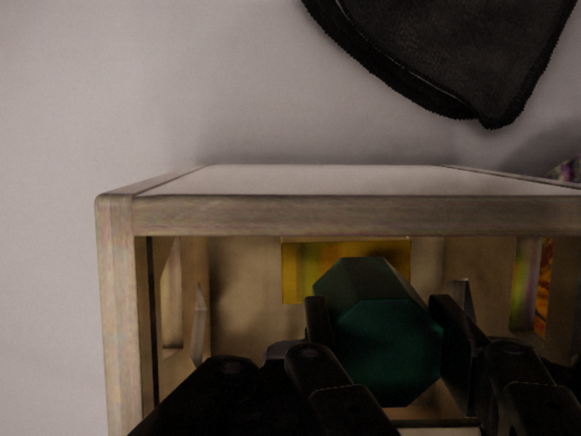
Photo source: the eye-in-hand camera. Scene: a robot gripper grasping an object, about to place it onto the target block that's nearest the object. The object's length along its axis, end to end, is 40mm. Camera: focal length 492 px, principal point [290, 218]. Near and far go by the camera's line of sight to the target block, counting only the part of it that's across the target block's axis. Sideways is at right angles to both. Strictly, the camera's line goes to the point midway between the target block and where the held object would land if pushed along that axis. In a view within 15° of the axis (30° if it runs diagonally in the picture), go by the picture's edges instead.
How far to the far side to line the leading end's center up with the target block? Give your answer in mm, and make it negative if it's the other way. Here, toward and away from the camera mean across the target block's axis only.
-2

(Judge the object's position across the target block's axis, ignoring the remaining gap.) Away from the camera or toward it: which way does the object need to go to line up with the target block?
toward

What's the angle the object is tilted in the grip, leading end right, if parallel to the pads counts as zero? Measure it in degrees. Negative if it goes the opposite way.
0

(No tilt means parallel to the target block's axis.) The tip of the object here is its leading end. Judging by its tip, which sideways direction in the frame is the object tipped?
Right

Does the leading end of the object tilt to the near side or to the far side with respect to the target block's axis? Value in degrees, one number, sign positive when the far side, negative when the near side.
-4

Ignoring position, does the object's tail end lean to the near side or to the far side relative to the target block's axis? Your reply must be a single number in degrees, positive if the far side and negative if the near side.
+4

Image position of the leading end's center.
[360, 302]

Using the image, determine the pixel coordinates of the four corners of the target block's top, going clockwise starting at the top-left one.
[280, 242], [412, 239], [410, 301], [282, 305]

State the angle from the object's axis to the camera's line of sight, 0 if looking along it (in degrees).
25°

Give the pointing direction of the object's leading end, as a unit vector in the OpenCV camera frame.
[-0.03, -0.24, 0.97]

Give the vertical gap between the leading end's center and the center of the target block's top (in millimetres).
35 mm

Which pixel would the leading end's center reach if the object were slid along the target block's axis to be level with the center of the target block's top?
[347, 277]
